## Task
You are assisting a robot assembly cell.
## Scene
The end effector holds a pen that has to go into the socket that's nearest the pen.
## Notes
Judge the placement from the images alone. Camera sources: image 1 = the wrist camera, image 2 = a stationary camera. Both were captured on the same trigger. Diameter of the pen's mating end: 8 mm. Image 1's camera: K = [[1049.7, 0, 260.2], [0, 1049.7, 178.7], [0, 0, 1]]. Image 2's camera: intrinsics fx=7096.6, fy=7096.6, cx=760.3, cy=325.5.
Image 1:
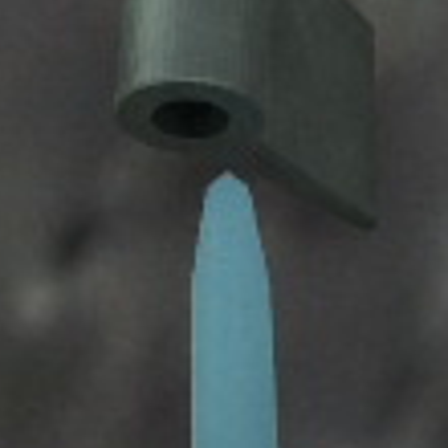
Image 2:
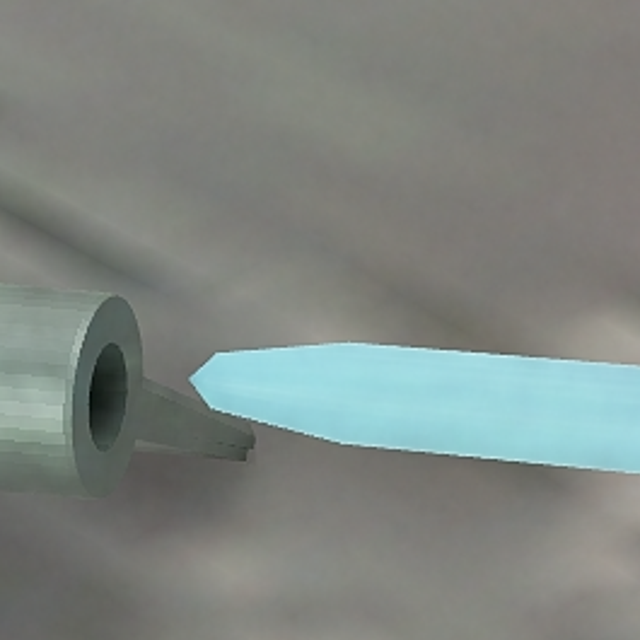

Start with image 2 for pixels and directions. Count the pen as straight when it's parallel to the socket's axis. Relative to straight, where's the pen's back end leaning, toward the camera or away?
It's leaning away from the camera.
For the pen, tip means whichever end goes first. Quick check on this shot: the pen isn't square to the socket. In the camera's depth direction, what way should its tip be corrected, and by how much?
Away from the camera, 5.1°
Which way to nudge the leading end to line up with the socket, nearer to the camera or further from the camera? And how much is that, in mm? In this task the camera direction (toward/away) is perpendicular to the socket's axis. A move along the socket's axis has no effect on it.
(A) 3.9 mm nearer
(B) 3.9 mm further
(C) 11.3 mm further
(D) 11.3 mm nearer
A
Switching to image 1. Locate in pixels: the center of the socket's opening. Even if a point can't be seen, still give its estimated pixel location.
(190, 119)
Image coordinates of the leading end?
(226, 170)
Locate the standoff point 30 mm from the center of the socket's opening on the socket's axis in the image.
(175, 393)
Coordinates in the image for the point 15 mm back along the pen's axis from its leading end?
(230, 306)
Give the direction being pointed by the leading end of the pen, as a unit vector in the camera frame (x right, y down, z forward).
[-0.04, -0.93, 0.37]
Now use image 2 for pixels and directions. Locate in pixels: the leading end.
(188, 378)
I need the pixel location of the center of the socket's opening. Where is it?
(107, 397)
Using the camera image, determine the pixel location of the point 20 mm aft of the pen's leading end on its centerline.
(432, 401)
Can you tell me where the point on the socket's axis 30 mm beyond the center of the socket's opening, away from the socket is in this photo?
(467, 429)
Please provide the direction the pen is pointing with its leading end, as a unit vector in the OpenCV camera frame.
[-0.98, -0.09, 0.17]
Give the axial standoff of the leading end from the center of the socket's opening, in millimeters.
5.3
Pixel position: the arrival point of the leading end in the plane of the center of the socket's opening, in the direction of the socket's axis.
(126, 373)
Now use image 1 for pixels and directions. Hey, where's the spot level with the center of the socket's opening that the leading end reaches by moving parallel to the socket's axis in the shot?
(228, 127)
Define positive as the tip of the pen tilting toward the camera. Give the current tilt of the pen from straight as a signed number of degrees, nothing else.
3.7
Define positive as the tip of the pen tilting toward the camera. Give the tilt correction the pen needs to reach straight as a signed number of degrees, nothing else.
-3.7
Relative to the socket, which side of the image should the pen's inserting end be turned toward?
Right
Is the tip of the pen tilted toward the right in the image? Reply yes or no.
no
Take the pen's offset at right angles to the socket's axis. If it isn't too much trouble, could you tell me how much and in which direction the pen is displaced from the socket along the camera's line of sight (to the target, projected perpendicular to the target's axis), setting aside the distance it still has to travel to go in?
1.3 mm away from the camera
